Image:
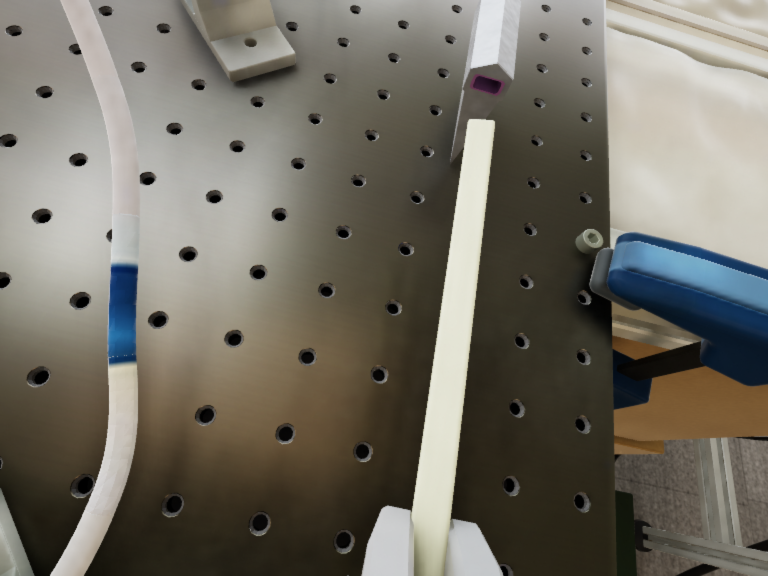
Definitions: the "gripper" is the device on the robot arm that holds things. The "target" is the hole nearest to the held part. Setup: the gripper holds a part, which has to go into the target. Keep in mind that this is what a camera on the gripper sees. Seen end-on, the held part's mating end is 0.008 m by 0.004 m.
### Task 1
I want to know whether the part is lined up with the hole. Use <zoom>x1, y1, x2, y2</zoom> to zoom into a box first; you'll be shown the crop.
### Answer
<zoom>350, 0, 610, 260</zoom>
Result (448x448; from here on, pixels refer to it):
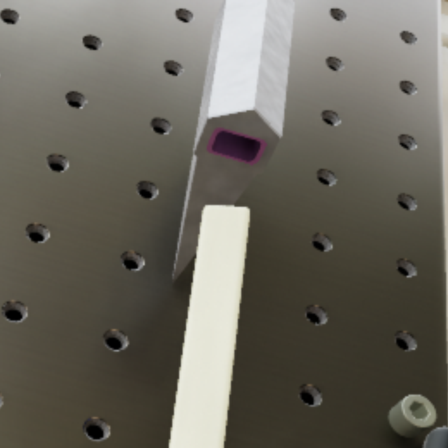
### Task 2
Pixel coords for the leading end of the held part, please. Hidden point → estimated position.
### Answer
x=226, y=212
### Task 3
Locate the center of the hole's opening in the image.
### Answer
x=236, y=146
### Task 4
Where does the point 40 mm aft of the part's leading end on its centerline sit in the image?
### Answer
x=200, y=411
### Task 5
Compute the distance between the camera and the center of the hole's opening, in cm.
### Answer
16.4 cm
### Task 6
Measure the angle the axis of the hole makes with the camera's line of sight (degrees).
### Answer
39 degrees
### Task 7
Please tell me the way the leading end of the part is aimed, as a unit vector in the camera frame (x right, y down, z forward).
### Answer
[0.18, -0.92, 0.36]
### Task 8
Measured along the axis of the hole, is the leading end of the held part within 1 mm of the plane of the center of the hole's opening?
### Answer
No
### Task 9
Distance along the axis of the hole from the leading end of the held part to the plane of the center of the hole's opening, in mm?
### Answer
27 mm
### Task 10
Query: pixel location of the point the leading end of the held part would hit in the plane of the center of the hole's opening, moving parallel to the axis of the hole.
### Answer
x=240, y=107
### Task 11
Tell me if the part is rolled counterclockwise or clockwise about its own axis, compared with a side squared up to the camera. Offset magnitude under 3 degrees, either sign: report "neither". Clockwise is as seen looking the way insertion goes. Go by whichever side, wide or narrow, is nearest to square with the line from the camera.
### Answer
neither
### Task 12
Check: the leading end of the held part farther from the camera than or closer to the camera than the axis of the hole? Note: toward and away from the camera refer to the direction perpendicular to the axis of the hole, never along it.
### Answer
Closer
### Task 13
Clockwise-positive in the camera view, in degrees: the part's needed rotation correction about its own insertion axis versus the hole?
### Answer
15°
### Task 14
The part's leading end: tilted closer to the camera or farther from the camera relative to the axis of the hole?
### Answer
Closer
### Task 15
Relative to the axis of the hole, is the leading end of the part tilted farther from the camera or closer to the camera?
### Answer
Closer
